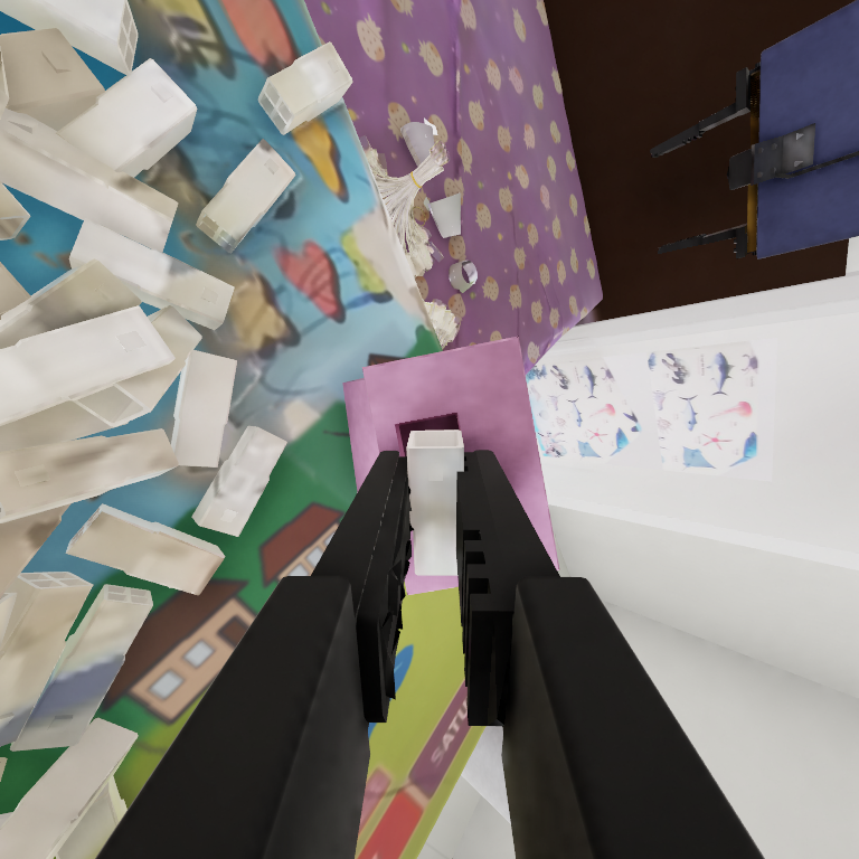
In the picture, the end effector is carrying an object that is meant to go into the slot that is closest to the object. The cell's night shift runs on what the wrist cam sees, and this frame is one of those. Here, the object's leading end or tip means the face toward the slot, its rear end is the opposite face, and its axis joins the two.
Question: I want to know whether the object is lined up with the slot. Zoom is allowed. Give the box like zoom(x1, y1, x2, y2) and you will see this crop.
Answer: zoom(360, 310, 650, 600)
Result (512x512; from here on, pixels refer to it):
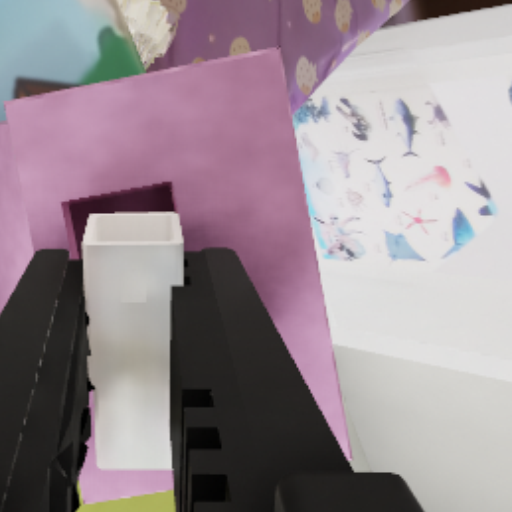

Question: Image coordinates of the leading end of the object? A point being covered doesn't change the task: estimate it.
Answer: (135, 320)

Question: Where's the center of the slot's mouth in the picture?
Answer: (139, 313)

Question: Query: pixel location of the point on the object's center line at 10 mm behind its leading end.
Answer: (135, 367)

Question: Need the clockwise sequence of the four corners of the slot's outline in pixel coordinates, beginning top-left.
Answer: (60, 202), (171, 181), (216, 423), (107, 441)

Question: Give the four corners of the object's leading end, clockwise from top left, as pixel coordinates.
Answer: (89, 213), (177, 212), (176, 415), (98, 415)

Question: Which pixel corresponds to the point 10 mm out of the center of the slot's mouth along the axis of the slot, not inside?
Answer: (138, 334)

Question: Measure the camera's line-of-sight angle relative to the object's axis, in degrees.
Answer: 28 degrees

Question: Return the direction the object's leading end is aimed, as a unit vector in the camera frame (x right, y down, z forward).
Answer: [0.03, -0.31, 0.95]

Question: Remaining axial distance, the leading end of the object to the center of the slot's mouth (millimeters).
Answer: Hard to tell from nearly end-on: roughly 1 to 12 mm. A side view would settle it.

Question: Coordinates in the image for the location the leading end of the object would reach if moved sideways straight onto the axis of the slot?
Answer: (138, 319)

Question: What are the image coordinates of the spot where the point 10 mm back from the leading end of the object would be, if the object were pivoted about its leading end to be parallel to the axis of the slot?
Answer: (133, 343)

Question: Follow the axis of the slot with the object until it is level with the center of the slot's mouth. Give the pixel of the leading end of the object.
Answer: (136, 313)

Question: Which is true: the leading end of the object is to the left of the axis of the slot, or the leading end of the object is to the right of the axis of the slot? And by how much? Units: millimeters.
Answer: left, 0.4 mm

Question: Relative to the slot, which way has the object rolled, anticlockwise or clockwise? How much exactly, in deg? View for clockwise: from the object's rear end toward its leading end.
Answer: clockwise, 10 degrees

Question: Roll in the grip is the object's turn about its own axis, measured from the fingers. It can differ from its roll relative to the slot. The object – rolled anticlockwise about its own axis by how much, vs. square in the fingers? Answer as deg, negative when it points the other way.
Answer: 1

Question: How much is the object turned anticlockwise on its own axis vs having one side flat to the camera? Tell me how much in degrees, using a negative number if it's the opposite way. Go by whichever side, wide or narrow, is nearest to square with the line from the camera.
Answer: 2

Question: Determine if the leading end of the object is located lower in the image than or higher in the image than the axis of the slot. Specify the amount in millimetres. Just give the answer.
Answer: 0.0 mm

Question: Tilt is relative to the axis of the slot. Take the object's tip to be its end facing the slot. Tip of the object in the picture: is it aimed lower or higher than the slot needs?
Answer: higher

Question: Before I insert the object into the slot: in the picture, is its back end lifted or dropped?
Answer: Dropped
